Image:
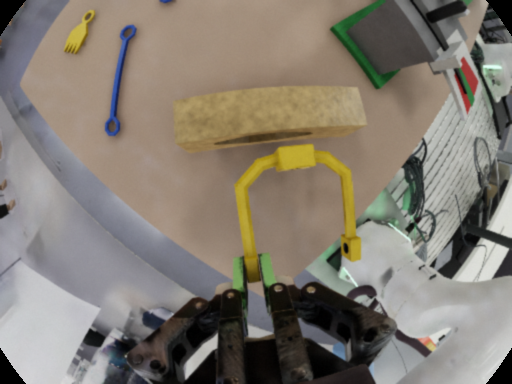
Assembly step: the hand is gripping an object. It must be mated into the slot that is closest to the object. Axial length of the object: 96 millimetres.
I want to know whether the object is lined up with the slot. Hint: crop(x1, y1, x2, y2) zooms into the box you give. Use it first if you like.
crop(140, 50, 420, 330)
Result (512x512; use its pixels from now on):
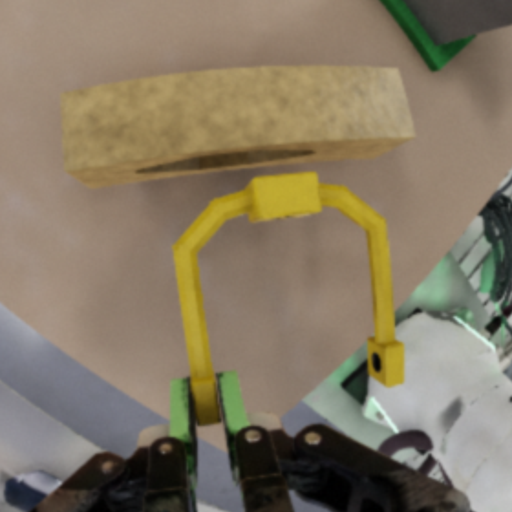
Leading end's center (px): (278, 179)
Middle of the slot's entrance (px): (227, 160)
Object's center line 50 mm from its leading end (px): (293, 298)
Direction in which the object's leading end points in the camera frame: [-0.13, -0.99, -0.04]
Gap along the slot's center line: 14 mm
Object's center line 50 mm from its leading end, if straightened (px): (294, 299)
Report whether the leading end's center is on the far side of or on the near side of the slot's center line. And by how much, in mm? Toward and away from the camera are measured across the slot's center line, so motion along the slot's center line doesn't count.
Hard to tell from this view: somewhere between 20 mm to the near side and 5 mm to the near side. I'd look again from closer, or from another side.
